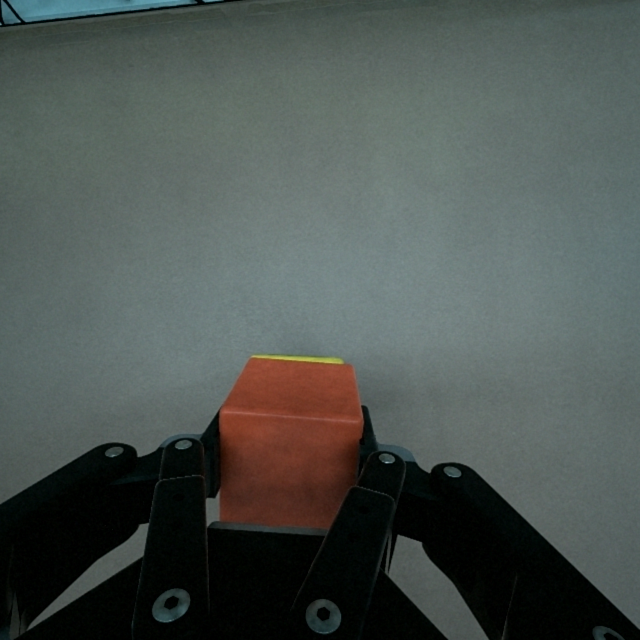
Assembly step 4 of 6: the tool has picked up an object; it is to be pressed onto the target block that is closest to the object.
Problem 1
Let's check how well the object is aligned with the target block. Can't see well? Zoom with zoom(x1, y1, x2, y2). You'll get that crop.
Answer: zoom(180, 280, 390, 490)
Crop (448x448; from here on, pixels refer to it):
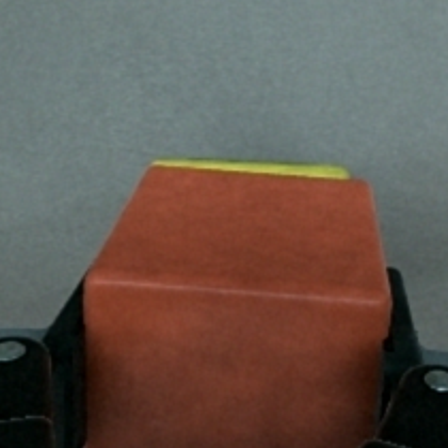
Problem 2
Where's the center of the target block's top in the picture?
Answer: (245, 262)
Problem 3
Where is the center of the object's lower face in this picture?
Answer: (252, 272)
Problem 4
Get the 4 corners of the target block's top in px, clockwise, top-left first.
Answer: (149, 160), (349, 168), (342, 365), (138, 358)
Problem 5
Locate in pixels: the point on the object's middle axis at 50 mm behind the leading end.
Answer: (230, 415)
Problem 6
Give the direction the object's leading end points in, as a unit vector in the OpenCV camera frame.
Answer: [0.02, -0.25, 0.97]
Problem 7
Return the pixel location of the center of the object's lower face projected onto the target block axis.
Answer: (242, 270)
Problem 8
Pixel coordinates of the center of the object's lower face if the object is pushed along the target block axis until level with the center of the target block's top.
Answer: (255, 264)
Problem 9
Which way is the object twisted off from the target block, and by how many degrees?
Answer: Clockwise, 2°
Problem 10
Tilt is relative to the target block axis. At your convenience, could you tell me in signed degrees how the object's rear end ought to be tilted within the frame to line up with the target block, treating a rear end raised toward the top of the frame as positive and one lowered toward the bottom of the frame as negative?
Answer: +20°
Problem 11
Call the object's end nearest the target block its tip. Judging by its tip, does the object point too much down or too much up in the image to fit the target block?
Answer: up
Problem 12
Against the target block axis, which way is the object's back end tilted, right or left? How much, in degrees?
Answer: left, 2 deg
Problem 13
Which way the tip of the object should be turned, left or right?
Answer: It should be turned to the left.
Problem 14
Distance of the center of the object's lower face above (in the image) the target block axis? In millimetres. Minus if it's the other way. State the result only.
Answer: -0.5
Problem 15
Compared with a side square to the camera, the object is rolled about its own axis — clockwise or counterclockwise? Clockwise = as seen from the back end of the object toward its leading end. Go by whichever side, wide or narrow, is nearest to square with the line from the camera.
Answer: counterclockwise
